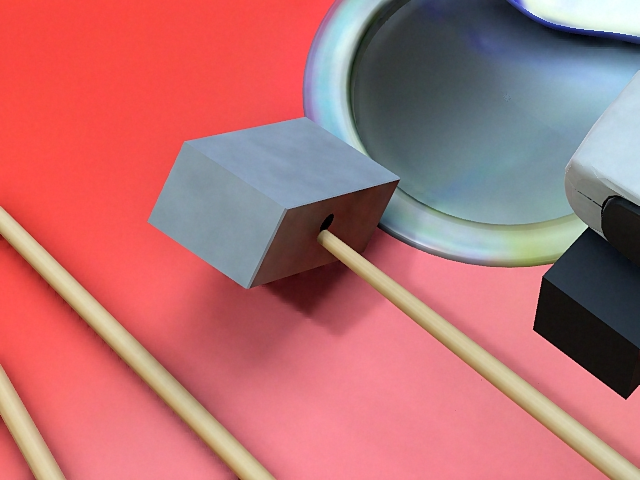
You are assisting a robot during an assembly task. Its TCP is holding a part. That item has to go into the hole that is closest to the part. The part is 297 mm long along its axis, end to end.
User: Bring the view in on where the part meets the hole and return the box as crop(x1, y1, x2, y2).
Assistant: crop(270, 140, 420, 290)
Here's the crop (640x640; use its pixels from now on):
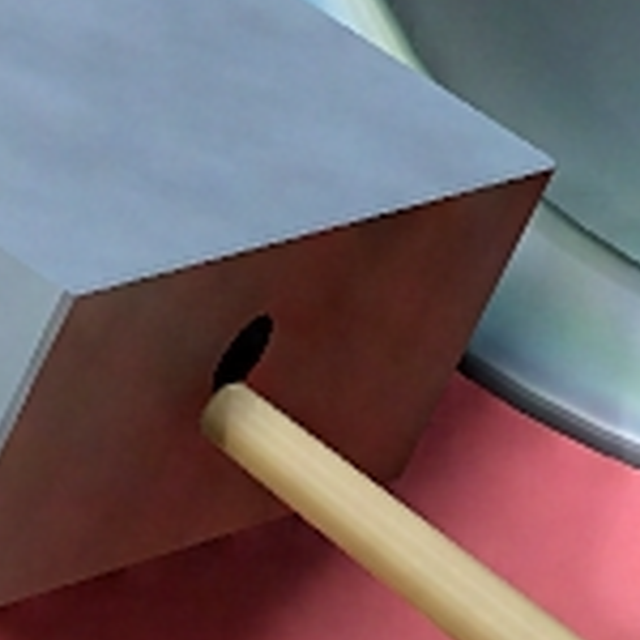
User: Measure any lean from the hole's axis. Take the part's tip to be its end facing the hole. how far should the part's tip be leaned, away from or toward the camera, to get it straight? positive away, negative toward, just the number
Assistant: +4°
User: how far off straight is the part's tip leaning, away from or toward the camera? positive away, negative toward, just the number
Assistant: -4°
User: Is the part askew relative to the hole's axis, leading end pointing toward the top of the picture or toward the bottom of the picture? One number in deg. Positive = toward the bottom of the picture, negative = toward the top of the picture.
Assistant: -5
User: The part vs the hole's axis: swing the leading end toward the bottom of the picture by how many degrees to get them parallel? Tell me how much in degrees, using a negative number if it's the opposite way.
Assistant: 5
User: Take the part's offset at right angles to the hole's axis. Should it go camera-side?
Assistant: No.
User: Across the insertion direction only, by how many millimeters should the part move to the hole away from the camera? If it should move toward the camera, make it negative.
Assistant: +6 mm
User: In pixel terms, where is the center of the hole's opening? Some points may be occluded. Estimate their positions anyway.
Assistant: [242, 355]
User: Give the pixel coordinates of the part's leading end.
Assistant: [215, 403]
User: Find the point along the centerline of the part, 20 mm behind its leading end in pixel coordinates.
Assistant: [448, 586]
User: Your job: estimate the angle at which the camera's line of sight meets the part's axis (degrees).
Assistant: 74 degrees
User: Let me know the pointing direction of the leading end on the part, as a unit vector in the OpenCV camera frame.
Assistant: [-0.76, -0.60, 0.27]
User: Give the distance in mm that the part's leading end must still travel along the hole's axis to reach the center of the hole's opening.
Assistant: 2 mm
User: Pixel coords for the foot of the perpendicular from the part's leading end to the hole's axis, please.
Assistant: [269, 373]
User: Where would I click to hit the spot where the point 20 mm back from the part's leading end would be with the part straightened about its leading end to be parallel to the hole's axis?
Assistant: [458, 563]
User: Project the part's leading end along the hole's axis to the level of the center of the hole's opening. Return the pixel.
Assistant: [188, 385]
